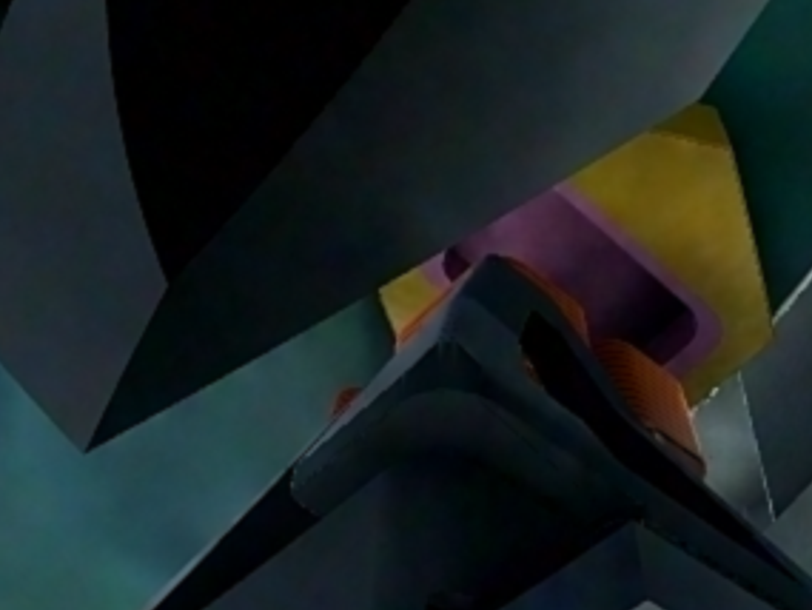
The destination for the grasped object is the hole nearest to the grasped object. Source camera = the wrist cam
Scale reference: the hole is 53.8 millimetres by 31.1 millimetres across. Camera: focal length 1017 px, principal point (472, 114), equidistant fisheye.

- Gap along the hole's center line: 32.7 mm
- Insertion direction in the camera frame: [0.10, -0.32, 0.94]
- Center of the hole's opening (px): (571, 296)

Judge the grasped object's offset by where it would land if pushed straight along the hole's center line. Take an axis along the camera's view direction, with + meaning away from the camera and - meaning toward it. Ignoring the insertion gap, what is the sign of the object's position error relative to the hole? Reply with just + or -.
-
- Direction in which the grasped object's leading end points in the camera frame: [-0.05, -0.44, 0.90]
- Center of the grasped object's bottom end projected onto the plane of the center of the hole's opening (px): (548, 286)
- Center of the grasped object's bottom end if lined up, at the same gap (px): (570, 381)

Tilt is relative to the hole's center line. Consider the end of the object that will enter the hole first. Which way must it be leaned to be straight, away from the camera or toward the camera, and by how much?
Away from the camera, 7.4°

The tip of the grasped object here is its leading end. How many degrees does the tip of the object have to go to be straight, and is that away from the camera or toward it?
7.4°, away from the camera

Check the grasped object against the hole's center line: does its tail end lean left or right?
Right

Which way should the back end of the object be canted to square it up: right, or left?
It should be canted left.

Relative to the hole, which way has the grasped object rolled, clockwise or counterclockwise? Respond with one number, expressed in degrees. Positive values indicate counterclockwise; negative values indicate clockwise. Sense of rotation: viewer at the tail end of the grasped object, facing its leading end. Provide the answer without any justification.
-1.9

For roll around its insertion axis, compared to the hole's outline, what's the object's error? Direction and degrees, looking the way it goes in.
Clockwise 1.9°
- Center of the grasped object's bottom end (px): (543, 370)
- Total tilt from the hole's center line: 11.1°
